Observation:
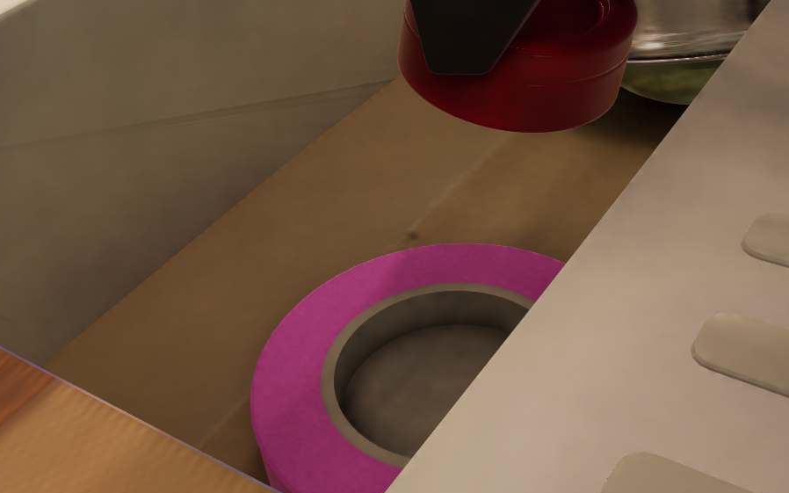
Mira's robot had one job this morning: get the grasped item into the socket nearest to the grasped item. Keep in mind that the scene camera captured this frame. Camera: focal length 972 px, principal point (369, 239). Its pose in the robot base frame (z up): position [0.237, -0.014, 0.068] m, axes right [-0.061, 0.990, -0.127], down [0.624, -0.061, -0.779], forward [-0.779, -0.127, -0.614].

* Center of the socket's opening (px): (448, 368)
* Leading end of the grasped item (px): (507, 67)
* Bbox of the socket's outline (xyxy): [334, 290, 566, 461]
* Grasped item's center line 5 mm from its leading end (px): (511, 45)
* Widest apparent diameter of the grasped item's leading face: 224 px
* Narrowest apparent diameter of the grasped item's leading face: 118 px
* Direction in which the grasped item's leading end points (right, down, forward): [-0.09, 0.73, 0.67]
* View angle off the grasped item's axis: 59°
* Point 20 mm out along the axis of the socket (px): (440, 293)
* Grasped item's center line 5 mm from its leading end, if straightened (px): (506, 45)
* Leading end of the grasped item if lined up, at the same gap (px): (428, 188)
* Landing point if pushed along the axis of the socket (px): (514, 238)

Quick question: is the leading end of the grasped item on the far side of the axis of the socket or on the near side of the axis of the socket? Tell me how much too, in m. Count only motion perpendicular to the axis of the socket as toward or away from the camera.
0.0395 m to the far side

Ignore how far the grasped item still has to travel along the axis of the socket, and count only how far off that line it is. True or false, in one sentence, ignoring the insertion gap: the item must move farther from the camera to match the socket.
False, it must not move farther from the camera.

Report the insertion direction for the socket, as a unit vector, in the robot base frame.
[0.00, 0.00, -1.00]

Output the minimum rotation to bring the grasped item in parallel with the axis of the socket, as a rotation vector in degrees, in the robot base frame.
[13, -3, 0]

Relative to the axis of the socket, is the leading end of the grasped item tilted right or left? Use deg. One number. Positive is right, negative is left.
-13

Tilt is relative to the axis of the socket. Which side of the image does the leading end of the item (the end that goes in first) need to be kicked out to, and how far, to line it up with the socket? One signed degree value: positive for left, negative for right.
-13°

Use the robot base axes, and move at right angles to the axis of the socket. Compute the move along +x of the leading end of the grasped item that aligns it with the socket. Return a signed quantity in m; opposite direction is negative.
0.0397

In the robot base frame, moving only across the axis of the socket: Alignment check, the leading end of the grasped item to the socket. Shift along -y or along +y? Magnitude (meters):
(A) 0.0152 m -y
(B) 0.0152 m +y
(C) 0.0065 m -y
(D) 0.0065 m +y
A

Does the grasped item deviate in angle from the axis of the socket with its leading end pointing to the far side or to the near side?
Far side

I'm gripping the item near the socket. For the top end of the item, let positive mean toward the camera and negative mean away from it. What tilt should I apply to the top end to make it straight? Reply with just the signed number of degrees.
-4
